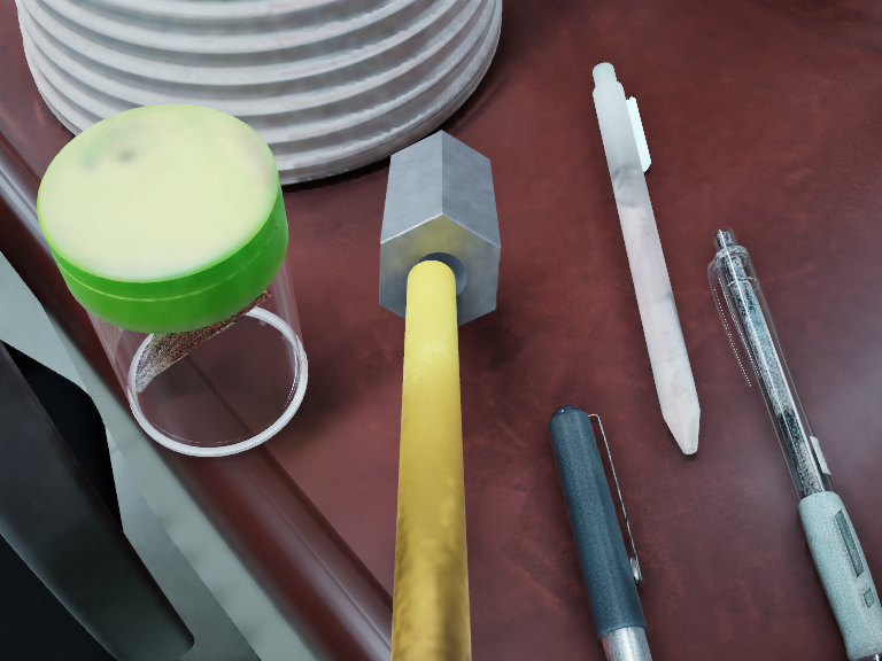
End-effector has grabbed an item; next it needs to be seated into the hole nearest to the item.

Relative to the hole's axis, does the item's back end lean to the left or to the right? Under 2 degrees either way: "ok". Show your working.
Leading end at [431, 281]
50 mm back along its center line: [431, 430]
If it were straight, that would be at [428, 424]
The difference has a component of 2.4 px to the right
At about 6.5 px/mm, that's 2.4 / 6.5 = 0.4 mm
Its back end leans asin(0.4 / 50) = 0° that way
=> ok
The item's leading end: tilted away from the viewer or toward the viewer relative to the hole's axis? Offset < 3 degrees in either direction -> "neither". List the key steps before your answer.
Leading end at [431, 281]
50 mm back along its center line: [431, 430]
If it were straight, that would be at [428, 424]
The difference has a component of 6.4 px away from the viewer
At about 5.41 px/mm, that's 6.4 / 5.41 = 1.2 mm
Its back end leans asin(1.2 / 50) = 1° that way, so its leading end points toward the viewer
=> neither
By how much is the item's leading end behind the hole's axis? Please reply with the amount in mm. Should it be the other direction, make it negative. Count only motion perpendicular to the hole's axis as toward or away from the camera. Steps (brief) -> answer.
Leading end at [431, 281], hole at [439, 277]
Gap along the axis ≈ 2.0 mm
Pushed straight in, it lands at [431, 277]
Its miss has a component of 0.2 px away from the viewer
Scale that way ≈ 4.55 px/mm
Offset = 0.2 / 4.55 = 0.0 mm
=> 0.0
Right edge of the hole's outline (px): [466, 277]
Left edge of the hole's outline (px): [411, 277]
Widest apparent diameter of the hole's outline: 55 px
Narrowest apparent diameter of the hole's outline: 49 px
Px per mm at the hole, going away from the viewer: 4.6
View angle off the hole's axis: 26 degrees
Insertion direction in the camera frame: [0.00, -0.48, 0.88]
